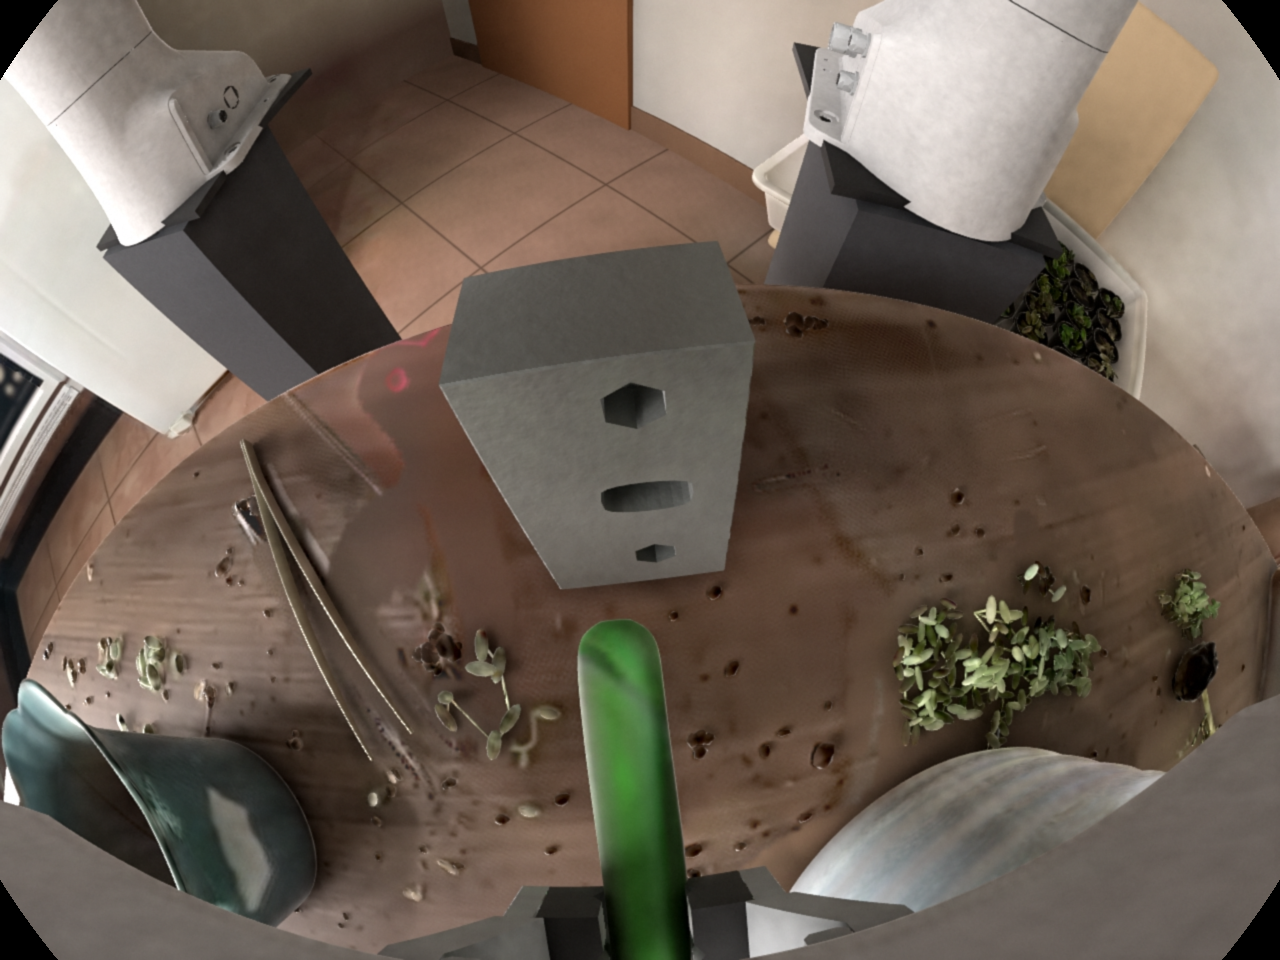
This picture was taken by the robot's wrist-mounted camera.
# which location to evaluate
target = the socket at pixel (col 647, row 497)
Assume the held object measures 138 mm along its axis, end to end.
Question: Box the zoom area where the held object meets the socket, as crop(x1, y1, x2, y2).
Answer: crop(320, 230, 1050, 960)
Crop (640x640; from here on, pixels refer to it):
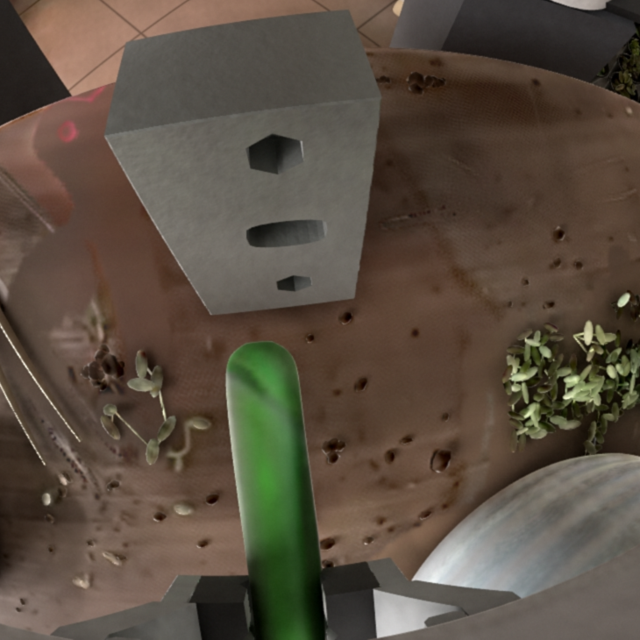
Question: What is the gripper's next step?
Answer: Move the held object 9.1 mm to the right and 6.8 mm further from the camera. Then slide it straight in.
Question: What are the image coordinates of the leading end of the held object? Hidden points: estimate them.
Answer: (258, 344)
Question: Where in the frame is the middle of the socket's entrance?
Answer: (286, 234)
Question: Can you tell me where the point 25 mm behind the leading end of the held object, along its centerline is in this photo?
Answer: (269, 458)
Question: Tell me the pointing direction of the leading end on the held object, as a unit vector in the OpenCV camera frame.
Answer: [-0.10, -0.84, 0.54]
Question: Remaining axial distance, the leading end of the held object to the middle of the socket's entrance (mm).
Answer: 30.9 mm
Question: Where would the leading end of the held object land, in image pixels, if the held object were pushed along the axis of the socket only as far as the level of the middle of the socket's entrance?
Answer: (249, 223)
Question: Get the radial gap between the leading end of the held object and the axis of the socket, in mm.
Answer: 11.4 mm
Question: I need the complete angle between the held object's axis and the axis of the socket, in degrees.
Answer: 1°
